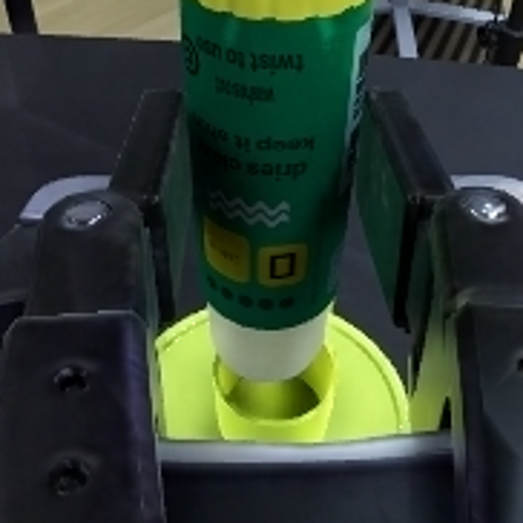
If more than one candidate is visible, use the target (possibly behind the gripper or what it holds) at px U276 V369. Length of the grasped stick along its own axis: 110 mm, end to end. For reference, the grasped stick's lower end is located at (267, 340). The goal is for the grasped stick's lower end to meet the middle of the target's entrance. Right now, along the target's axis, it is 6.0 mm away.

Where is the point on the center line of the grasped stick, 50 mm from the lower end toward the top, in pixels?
(271, 187)
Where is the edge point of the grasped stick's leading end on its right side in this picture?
(319, 342)
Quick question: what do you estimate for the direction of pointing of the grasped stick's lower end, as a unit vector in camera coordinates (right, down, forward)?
[-0.01, 0.78, 0.63]
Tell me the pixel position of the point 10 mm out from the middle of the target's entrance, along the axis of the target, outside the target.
(277, 349)
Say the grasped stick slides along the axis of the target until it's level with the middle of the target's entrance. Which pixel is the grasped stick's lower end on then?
(266, 351)
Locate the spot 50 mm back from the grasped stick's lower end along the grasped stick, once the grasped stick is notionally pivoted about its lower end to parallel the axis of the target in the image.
(272, 202)
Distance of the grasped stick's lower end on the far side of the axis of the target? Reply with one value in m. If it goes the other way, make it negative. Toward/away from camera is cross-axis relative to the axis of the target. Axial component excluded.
0.005
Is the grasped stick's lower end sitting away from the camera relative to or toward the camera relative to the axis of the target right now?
away
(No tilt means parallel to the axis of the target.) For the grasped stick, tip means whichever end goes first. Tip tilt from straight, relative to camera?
5° toward the camera.
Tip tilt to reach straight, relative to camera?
5° away from the camera.
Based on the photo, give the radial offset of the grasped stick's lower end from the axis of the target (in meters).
0.005 m
